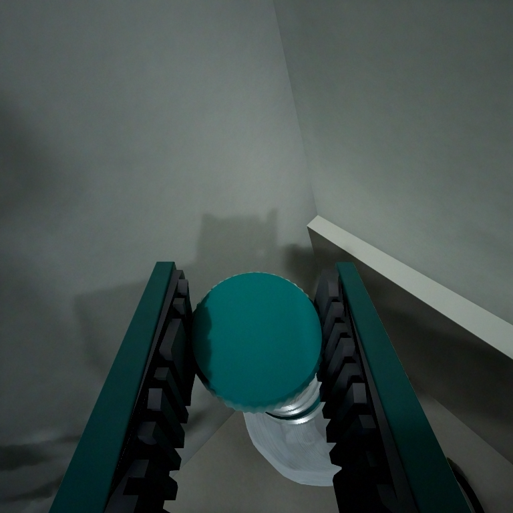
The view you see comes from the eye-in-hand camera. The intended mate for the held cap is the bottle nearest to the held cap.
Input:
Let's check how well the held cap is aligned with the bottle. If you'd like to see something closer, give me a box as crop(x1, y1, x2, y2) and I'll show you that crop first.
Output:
crop(160, 200, 400, 440)
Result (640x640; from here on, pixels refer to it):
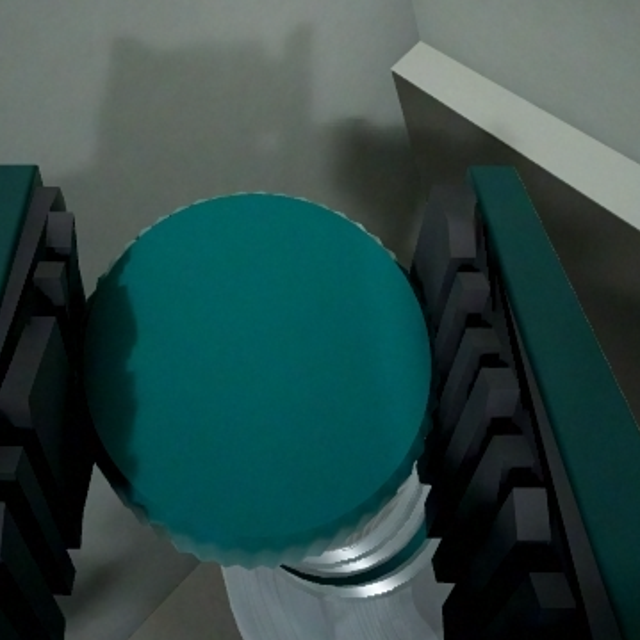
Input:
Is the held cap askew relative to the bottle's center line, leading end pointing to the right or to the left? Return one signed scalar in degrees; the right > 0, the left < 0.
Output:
-19
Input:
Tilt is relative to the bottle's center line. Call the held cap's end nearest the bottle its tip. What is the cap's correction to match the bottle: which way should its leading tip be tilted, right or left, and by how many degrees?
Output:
Right, 19 degrees
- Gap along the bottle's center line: 25.0 mm
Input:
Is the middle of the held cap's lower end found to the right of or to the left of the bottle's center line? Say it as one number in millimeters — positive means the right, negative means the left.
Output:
0.4
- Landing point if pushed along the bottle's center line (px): (317, 440)
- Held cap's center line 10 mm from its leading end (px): (256, 351)
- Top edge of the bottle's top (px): (309, 331)
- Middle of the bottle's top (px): (313, 440)
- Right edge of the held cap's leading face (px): (417, 384)
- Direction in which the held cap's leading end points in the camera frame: [-0.02, 0.55, 0.84]
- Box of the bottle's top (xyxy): [209, 332, 428, 568]
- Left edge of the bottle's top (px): (207, 448)
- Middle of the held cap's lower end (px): (254, 384)
